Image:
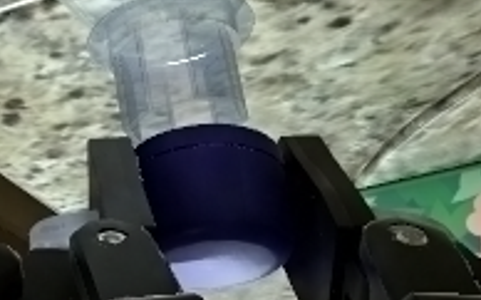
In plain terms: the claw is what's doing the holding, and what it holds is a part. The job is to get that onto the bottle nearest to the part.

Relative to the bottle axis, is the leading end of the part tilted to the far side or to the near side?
Far side

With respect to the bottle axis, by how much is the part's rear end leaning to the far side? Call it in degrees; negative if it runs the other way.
-7.3

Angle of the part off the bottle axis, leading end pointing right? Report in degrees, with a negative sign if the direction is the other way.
+4.3

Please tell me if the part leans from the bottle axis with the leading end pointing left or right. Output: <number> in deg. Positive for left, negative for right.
-4.3

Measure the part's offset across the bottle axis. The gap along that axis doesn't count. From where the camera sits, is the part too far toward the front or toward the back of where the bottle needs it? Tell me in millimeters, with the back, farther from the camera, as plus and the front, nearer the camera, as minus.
+2.7 mm

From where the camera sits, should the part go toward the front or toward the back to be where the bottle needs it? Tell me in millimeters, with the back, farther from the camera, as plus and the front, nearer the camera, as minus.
-2.7 mm

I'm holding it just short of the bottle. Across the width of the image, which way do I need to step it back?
To the left.

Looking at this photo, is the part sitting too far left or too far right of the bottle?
It's sitting too far right.
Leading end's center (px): [201, 163]
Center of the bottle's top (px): [186, 124]
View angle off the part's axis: 61.8 degrees
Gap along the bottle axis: 7.1 mm
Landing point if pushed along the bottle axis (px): [195, 128]
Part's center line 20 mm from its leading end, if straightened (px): [221, 266]
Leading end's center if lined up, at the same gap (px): [192, 159]
